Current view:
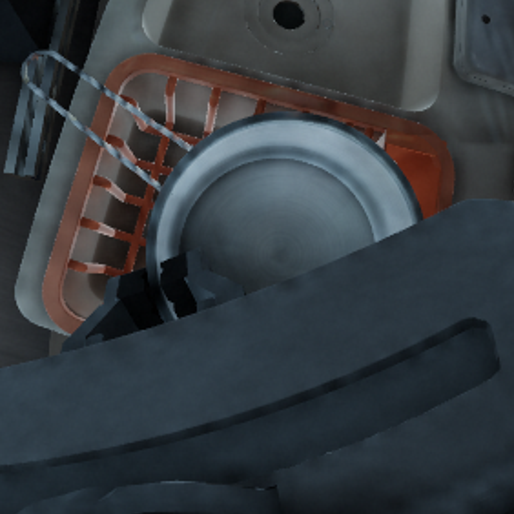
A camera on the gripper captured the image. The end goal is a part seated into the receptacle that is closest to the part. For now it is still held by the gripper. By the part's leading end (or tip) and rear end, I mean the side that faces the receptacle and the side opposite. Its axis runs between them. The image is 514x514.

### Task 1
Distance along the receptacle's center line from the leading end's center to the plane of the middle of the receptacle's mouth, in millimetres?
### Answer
Hard to tell when looking along the axis: probably 0 to 13 mm. A look from the side would settle it.
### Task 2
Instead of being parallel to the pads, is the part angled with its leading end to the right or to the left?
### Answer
Left
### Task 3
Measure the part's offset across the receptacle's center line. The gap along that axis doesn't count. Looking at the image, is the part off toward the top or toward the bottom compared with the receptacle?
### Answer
It's off toward the bottom of the image.
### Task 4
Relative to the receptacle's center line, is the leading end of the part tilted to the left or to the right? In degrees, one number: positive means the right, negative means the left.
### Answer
1
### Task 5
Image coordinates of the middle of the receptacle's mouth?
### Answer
[265, 229]
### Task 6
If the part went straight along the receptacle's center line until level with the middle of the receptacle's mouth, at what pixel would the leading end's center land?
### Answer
[277, 255]
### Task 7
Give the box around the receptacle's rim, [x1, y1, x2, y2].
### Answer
[51, 60, 446, 389]
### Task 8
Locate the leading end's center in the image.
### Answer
[280, 255]
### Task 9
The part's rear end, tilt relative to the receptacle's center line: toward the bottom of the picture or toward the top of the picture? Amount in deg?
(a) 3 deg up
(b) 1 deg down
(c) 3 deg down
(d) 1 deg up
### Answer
a
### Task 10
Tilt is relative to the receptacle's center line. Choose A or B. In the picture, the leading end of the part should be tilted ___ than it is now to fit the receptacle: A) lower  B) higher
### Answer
B
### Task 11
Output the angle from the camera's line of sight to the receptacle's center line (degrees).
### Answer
9 deg
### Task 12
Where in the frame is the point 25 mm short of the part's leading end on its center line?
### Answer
[291, 250]
